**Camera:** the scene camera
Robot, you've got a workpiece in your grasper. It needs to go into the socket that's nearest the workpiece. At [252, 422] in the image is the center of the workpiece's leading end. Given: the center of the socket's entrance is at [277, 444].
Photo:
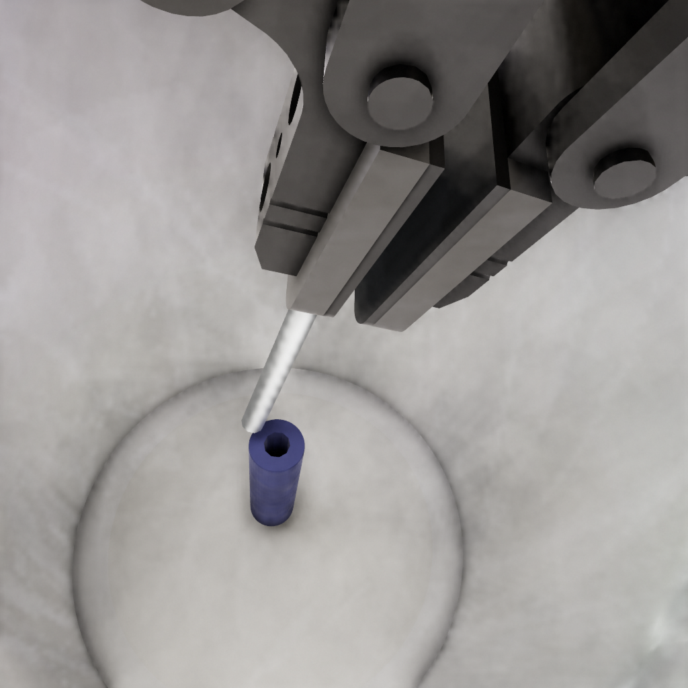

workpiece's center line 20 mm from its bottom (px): [274, 375]
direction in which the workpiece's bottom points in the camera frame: [-0.35, 0.63, 0.69]
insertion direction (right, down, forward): [-0.13, 0.53, 0.84]
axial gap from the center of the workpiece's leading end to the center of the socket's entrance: 3.0 mm
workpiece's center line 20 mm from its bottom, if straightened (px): [252, 385]
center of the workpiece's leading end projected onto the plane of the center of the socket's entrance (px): [252, 427]

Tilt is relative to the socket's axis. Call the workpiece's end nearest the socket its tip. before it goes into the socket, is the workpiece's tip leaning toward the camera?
yes

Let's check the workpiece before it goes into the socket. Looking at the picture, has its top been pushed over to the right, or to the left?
Right

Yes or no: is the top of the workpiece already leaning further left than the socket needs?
no

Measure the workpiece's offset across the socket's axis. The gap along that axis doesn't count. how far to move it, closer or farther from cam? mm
closer, 4.5 mm

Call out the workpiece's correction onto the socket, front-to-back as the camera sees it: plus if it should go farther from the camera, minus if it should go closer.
-4.5 mm
